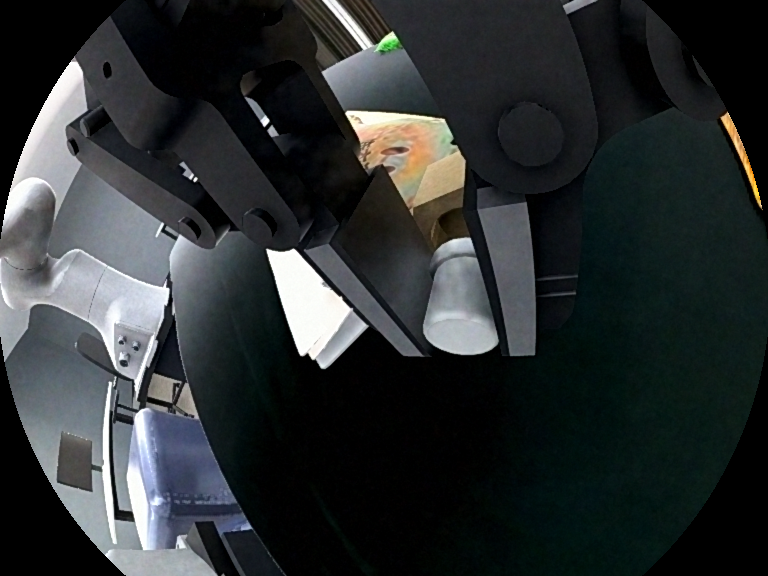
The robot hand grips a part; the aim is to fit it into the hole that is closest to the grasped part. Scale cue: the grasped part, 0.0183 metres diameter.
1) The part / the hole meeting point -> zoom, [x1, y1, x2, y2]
[370, 90, 660, 380]
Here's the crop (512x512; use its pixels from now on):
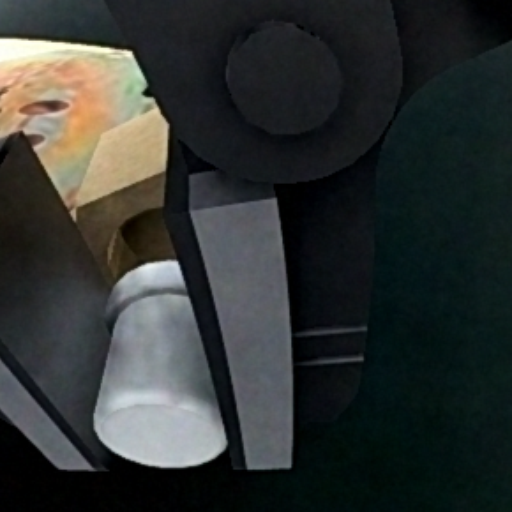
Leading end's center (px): (176, 313)
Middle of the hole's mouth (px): (176, 264)
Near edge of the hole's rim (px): (181, 206)
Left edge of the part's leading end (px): (107, 305)
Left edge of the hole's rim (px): (107, 256)
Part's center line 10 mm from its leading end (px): (169, 373)
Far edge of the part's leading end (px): (169, 357)
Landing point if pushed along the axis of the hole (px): (182, 251)
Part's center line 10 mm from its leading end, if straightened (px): (167, 374)

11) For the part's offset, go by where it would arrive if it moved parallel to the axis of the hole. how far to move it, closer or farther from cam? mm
farther, 2.9 mm

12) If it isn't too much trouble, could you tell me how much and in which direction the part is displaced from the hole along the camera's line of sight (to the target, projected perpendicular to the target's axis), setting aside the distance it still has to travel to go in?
2.9 mm toward the camera

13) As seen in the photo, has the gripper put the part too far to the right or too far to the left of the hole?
It has put it too far to the right.

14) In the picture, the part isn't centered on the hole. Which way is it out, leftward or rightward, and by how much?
Rightward, 0.7 mm

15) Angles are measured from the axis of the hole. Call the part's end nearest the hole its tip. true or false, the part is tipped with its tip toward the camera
false
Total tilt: 2 degrees
